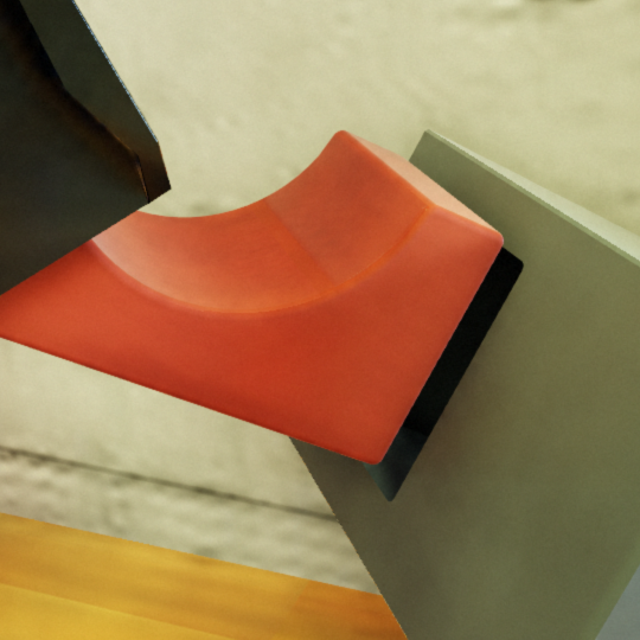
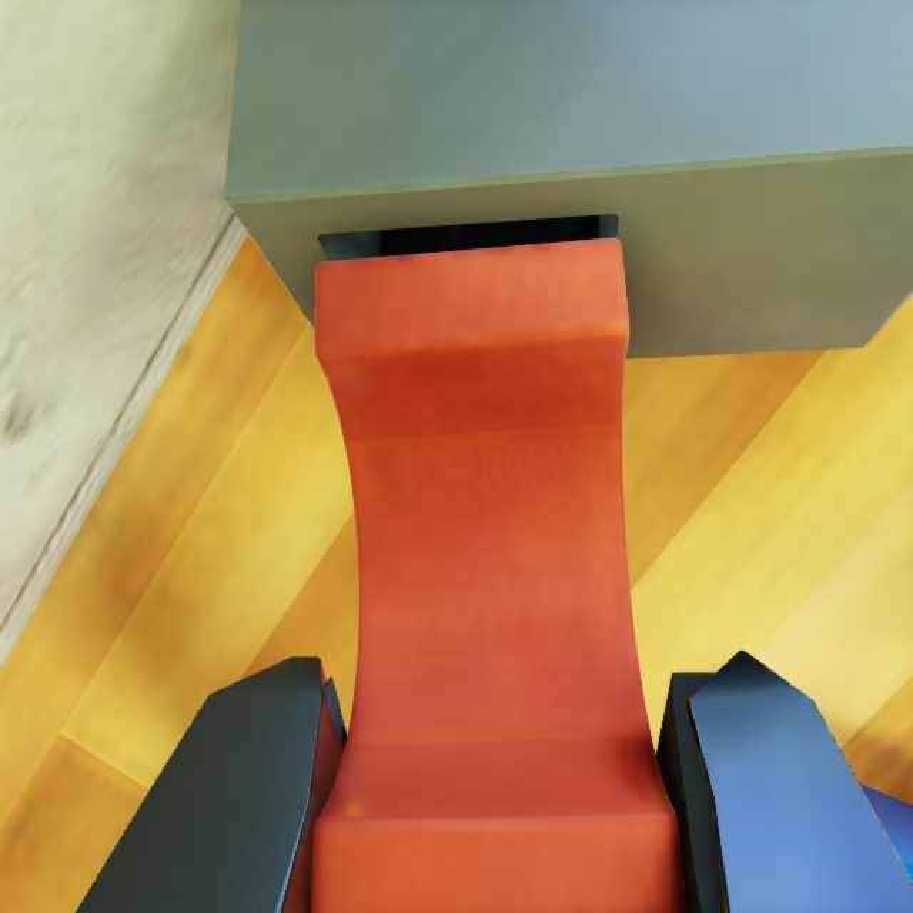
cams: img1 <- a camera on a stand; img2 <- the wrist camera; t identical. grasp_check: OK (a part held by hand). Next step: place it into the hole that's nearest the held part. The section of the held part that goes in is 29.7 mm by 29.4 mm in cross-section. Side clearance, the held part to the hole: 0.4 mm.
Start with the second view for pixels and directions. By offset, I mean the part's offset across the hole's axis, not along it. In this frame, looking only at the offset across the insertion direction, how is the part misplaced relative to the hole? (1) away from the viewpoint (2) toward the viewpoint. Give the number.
2
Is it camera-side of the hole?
Yes.
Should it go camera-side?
No.
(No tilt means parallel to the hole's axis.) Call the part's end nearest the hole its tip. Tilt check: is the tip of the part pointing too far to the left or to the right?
left
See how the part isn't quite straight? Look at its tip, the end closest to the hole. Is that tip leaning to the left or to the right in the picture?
Left
